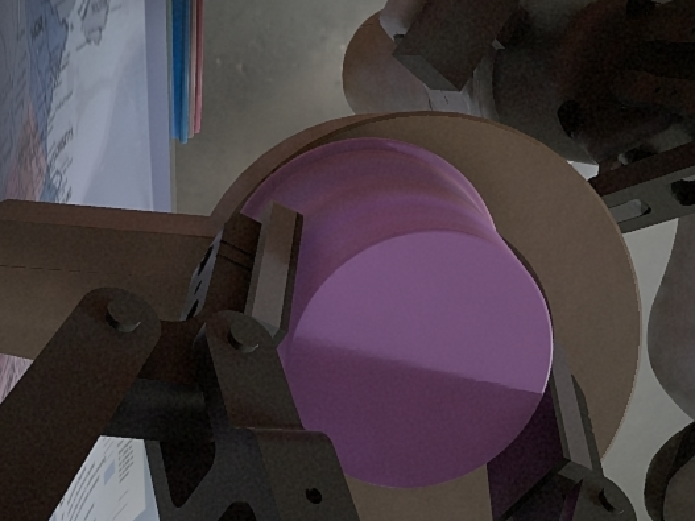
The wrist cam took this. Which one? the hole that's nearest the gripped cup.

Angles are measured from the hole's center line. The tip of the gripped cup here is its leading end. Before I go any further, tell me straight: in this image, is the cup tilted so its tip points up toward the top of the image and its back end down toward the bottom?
Yes
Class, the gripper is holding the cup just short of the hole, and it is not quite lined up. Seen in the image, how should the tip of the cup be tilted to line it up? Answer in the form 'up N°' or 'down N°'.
down 8°
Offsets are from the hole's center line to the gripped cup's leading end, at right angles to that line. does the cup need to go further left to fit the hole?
no
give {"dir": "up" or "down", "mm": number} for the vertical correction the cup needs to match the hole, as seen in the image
{"dir": "down", "mm": 20.4}
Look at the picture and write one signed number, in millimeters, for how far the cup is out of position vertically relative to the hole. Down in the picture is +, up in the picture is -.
-20.4 mm
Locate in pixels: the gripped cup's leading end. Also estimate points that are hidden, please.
(363, 276)
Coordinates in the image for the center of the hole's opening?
(427, 348)
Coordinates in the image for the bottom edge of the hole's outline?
(426, 478)
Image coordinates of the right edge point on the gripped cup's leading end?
(496, 271)
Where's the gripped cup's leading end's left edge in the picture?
(220, 282)
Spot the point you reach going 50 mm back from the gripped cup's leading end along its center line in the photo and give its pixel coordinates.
(417, 355)
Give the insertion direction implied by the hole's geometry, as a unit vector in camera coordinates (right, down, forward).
[-0.21, -0.11, 0.97]
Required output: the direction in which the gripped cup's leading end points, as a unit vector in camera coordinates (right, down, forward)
[-0.22, -0.25, 0.94]
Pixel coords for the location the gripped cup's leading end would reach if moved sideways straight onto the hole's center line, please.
(435, 356)
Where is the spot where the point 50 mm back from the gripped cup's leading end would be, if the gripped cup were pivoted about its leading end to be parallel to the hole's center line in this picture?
(415, 320)
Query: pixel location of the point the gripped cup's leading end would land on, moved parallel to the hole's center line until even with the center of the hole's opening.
(357, 271)
